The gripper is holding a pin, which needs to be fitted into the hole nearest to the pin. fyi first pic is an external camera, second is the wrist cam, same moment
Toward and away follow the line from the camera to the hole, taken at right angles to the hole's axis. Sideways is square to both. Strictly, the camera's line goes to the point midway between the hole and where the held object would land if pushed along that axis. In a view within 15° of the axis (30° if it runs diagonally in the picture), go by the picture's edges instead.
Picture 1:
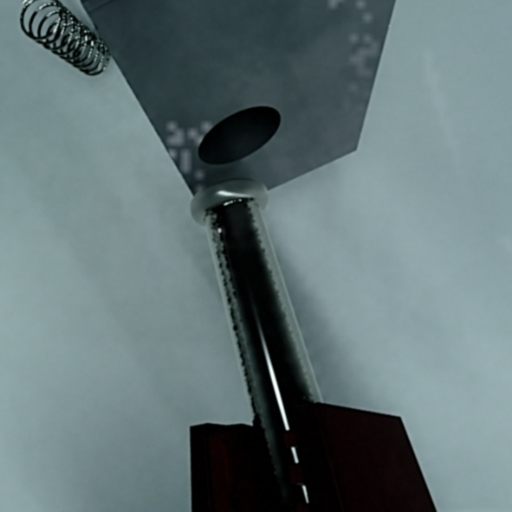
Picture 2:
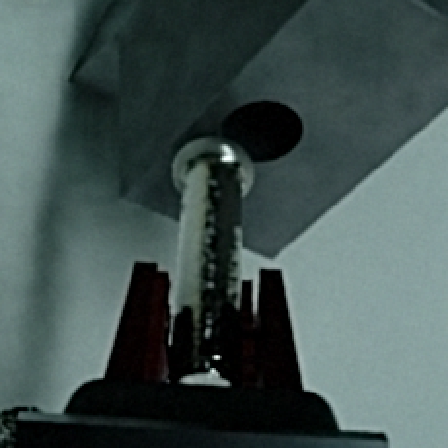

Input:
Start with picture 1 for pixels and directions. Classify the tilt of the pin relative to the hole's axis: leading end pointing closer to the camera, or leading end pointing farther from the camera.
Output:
farther
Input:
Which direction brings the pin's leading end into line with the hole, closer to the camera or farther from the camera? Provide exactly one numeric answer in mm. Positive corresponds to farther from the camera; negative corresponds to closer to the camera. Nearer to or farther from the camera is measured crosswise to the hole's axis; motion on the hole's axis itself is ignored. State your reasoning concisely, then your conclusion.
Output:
Picture 1: leading end at (226, 197), hole at (239, 137)
Picture 2: leading end at (213, 167), hole at (260, 132)
Let g be the gap along the axis, d the offset away from picture 1's camera, and s the offset to the right in picture 1
s ≈ -7.9 mm
In picture 1 it looks 9.8 mm out along the axis: 0.87 g + 0.49 d + 0.03 s = 9.8
In picture 2 it looks -10.7 mm across the axis (right is positive): -0.64 d + 0.77 s = -10.7
Solving: g = 7.5 mm, d = 7.2 mm
So: -7.2
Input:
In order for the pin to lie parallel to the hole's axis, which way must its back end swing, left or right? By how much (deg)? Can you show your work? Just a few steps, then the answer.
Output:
Leading end at (226, 197)
30 mm back along its center line: (268, 344)
If it were straight, that would be at (296, 337)
The difference has a component of 27.5 px left
At about 5.69 px/mm, that's 27.5 / 5.69 = 4.8 mm
Its back end leans asin(4.8 / 30) = 9° that way, so its leading end points right
So: 9 deg right
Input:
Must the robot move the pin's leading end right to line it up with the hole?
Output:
yes
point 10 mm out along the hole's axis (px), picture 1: (261, 177)
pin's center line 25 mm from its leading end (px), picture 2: (210, 249)
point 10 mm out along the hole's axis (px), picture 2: (265, 166)
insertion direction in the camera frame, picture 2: [-0.04, -0.69, 0.72]
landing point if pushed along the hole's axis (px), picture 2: (211, 142)
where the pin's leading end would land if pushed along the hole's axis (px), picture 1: (213, 169)
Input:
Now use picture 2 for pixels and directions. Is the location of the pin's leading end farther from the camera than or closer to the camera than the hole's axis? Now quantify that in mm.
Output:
0.9 mm farther
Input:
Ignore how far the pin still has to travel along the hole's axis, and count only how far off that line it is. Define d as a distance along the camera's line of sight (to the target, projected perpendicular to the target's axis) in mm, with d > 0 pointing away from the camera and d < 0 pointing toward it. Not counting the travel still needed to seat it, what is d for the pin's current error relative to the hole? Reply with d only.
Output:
0.9
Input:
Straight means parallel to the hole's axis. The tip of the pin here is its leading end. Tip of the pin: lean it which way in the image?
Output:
Left
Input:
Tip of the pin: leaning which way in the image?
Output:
Right
